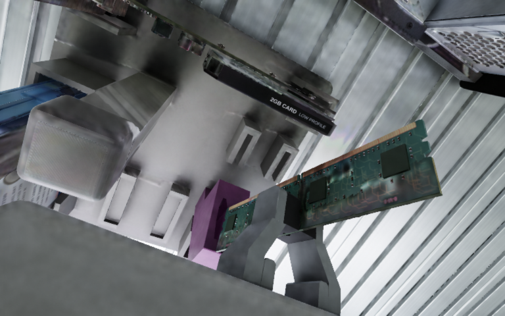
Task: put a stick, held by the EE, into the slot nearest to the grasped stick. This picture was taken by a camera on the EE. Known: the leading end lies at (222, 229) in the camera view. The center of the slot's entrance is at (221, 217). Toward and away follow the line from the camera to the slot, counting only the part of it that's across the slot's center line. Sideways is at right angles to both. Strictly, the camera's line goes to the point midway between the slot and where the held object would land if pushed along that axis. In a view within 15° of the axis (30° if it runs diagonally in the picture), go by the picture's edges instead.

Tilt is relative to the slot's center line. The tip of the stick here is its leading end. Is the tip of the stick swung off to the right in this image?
No.

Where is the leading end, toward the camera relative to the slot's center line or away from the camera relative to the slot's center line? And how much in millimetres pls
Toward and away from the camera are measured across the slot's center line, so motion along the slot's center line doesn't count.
9.7 mm toward

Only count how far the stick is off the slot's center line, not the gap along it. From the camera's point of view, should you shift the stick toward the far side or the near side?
The far side

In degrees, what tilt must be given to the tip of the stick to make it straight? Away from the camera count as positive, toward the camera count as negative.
-6°

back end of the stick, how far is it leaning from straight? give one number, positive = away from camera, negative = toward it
-6°
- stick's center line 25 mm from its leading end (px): (243, 221)
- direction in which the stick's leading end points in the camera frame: [-0.59, 0.37, 0.71]
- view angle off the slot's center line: 36 degrees
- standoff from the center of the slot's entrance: 4.5 mm
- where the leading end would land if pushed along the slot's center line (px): (219, 232)
